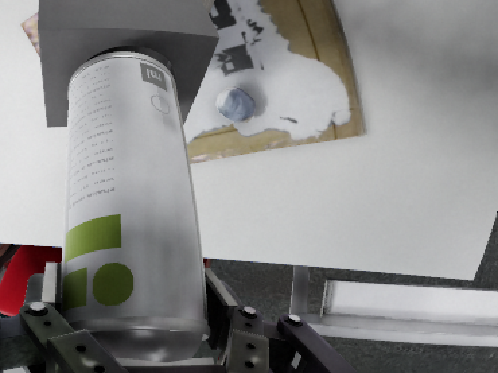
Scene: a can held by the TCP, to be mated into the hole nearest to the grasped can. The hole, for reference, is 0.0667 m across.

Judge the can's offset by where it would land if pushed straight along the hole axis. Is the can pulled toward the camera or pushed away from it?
pulled
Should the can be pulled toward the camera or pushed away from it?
pushed
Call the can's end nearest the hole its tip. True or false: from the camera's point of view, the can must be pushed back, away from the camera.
True
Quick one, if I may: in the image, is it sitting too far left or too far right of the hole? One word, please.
left
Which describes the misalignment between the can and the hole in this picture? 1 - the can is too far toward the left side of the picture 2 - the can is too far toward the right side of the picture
1
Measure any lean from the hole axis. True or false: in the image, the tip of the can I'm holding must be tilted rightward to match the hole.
False
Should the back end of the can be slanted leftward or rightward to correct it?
It should be slanted rightward.
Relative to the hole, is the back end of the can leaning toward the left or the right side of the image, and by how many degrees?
Toward the left side, 3 degrees
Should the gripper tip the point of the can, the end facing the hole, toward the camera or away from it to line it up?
Toward the camera
